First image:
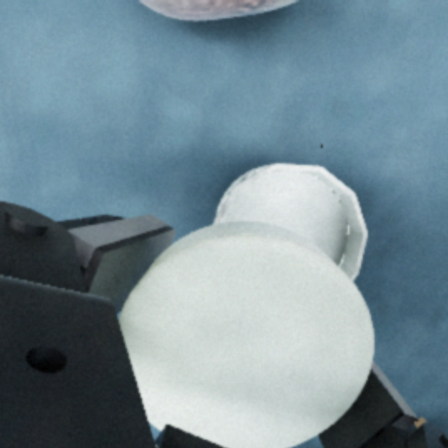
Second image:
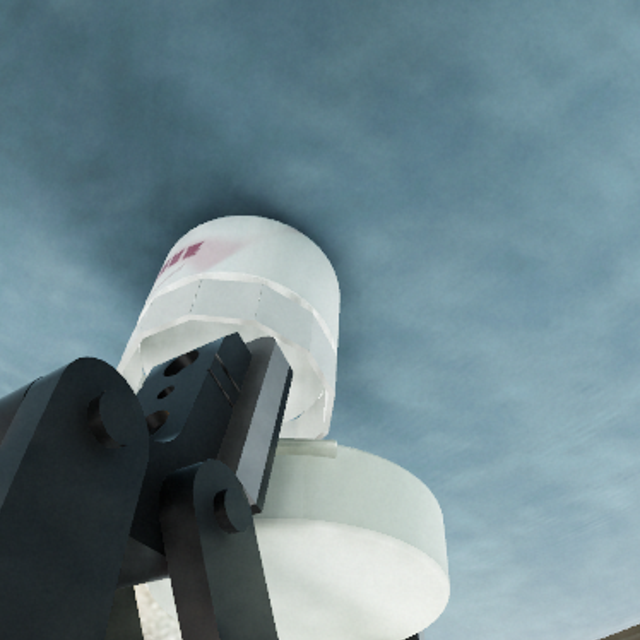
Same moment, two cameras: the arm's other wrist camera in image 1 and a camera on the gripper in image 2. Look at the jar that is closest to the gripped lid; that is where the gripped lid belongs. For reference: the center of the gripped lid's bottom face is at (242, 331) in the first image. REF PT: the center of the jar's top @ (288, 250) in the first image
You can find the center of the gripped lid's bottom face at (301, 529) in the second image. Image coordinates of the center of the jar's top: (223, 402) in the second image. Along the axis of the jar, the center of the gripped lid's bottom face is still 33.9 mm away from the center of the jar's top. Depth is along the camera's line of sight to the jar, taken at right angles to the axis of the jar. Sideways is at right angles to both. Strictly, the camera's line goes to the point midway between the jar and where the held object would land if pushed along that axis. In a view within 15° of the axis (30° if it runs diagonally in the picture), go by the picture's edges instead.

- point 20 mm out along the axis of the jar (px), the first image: (301, 267)
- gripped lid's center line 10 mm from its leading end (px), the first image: (244, 352)
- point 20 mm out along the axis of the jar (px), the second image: (208, 471)
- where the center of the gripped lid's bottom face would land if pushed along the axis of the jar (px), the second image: (312, 401)
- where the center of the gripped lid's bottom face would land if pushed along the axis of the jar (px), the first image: (238, 287)
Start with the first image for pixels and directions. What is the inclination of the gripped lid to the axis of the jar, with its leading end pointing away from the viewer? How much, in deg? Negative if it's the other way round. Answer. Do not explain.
-1
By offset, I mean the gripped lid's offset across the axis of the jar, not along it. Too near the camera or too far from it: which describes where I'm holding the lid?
Too far from it.
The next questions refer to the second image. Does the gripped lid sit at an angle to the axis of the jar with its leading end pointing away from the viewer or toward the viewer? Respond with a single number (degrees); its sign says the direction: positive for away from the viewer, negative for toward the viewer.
1
